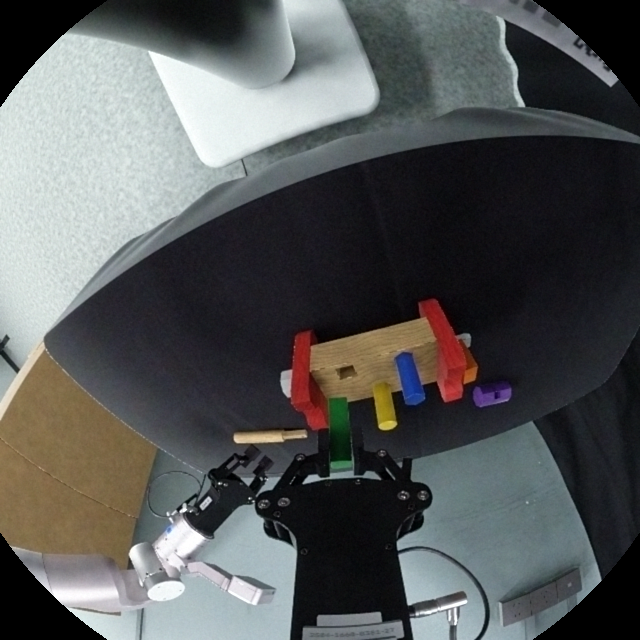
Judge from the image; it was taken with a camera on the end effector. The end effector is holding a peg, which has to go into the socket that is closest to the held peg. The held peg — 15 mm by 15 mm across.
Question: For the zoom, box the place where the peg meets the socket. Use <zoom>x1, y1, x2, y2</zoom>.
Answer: <zoom>270, 340, 420, 490</zoom>
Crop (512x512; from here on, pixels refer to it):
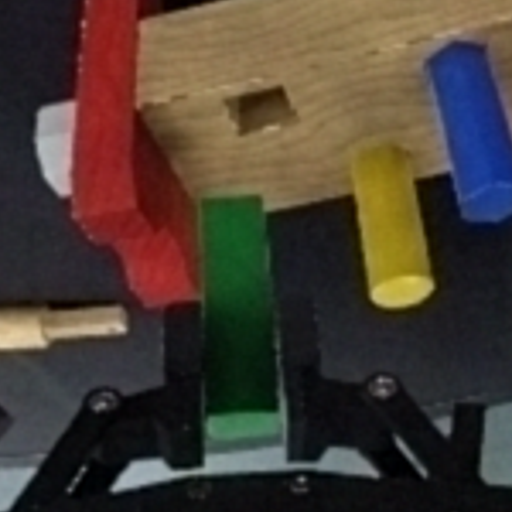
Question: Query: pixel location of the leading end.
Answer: (232, 211)
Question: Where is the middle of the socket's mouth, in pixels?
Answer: (261, 111)
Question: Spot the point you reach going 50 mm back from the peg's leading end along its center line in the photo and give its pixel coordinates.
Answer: (243, 408)
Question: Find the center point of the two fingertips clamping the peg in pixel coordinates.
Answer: (238, 332)
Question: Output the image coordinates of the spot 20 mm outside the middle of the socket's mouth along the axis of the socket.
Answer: (266, 177)
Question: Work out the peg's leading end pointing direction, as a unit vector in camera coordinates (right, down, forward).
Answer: [-0.01, -0.64, 0.77]
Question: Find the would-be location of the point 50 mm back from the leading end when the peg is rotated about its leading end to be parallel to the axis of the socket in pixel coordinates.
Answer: (240, 408)
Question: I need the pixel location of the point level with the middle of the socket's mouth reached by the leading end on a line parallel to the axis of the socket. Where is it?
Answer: (228, 127)
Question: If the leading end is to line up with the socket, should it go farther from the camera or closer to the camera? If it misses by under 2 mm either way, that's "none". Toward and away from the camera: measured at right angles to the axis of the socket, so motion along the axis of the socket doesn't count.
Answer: Closer
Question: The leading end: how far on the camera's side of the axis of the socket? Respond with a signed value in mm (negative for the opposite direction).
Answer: -5.8
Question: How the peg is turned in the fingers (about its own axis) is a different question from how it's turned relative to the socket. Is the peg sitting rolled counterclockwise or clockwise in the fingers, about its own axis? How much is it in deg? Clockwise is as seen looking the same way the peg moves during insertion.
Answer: Counterclockwise, 2°
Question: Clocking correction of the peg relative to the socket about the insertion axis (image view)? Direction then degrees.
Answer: CCW 13 deg
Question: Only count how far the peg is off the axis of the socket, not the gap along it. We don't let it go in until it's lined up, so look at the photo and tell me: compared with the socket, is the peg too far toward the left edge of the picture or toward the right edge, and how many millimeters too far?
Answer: Toward the left edge, 8.6 mm
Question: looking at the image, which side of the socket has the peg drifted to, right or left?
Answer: left
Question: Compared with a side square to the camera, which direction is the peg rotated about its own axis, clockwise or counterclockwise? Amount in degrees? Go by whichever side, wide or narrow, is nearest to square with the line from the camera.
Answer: Counterclockwise, 1°
